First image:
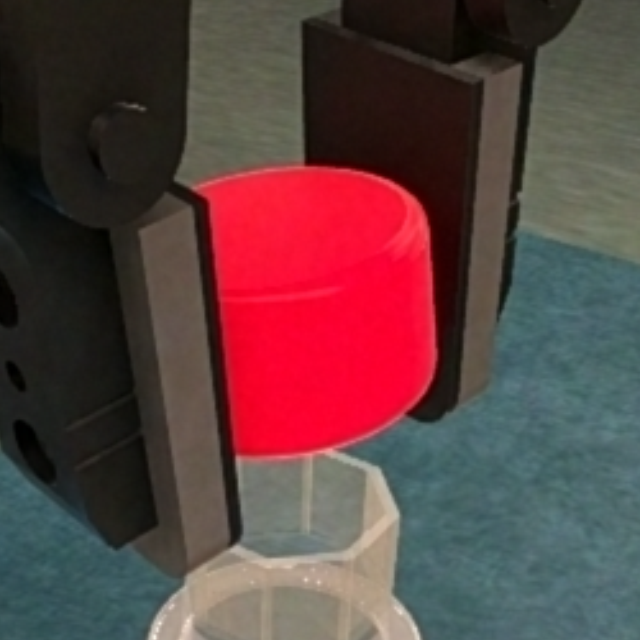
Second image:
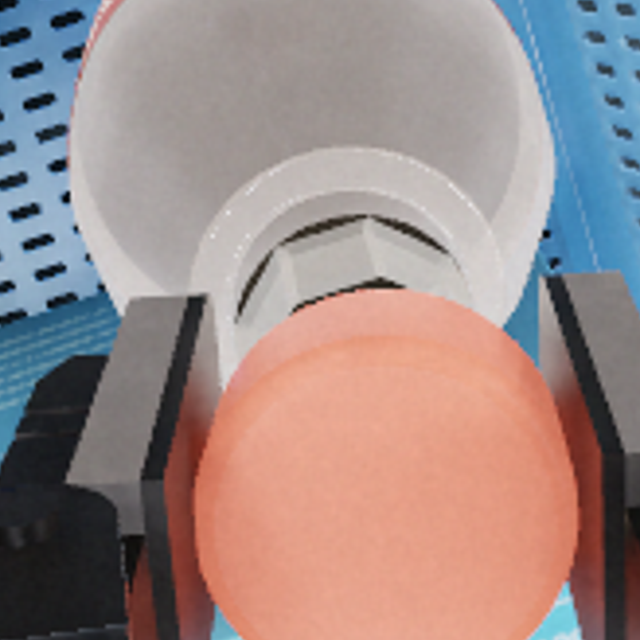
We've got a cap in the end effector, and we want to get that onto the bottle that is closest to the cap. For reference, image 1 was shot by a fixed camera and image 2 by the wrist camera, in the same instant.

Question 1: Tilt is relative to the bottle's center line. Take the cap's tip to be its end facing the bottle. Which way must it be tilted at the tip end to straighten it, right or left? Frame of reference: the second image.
left
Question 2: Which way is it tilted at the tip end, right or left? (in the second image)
right
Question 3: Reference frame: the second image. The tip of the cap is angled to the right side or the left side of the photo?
It is angled to the right side.
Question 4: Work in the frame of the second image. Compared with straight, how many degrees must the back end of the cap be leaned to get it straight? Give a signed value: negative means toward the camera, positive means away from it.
+7°
